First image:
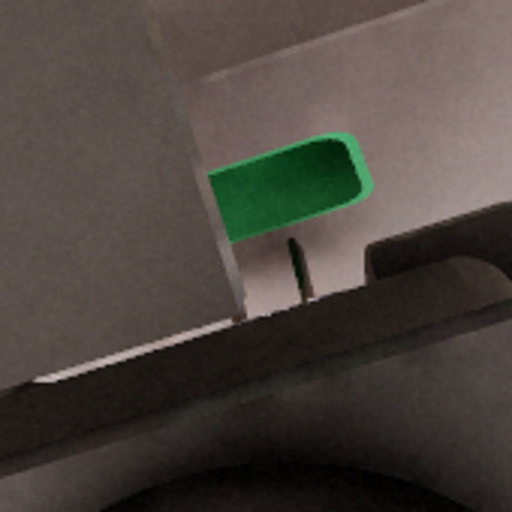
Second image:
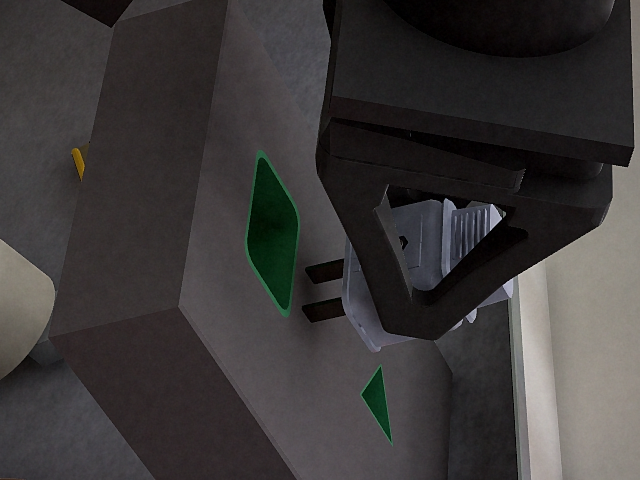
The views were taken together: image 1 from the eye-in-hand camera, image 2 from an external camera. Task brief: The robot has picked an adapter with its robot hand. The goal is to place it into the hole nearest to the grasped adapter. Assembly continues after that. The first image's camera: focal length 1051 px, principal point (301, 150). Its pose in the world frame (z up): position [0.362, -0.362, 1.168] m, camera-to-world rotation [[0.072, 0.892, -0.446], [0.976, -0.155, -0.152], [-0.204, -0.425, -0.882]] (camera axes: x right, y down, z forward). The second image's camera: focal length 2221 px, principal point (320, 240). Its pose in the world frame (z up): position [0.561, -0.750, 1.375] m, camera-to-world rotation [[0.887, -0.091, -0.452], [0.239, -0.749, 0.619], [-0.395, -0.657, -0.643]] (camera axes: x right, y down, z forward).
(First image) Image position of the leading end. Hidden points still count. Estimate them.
(261, 254)

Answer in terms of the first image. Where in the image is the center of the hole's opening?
(249, 200)

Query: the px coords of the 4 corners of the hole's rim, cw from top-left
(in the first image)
(118, 205), (341, 132), (366, 196), (170, 260)

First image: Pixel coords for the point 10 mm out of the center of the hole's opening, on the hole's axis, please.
(263, 255)

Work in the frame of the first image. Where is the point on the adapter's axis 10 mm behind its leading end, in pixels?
(273, 304)

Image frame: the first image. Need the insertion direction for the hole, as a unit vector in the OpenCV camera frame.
[-0.24, -0.85, 0.47]

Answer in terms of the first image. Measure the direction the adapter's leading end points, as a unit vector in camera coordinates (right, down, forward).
[-0.23, -0.85, 0.47]

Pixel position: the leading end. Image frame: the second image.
(307, 295)

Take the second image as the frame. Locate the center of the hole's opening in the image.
(273, 233)

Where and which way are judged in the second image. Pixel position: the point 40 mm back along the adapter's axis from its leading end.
(449, 262)

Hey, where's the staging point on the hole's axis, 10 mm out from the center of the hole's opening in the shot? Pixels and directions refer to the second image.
(308, 224)

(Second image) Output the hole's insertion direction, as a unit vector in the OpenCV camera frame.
[-0.92, 0.22, 0.34]

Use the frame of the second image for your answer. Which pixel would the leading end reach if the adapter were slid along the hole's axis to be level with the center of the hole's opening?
(305, 295)

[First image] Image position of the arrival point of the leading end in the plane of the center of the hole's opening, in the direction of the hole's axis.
(260, 250)

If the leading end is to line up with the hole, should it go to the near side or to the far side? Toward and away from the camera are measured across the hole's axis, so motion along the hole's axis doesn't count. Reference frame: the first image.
Near side

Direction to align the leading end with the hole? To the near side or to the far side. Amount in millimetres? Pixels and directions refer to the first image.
Near side, 21.5 mm

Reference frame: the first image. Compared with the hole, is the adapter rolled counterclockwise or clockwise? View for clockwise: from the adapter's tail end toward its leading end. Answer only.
Counterclockwise

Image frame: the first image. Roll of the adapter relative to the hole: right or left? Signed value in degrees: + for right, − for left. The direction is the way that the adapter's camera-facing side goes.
-3
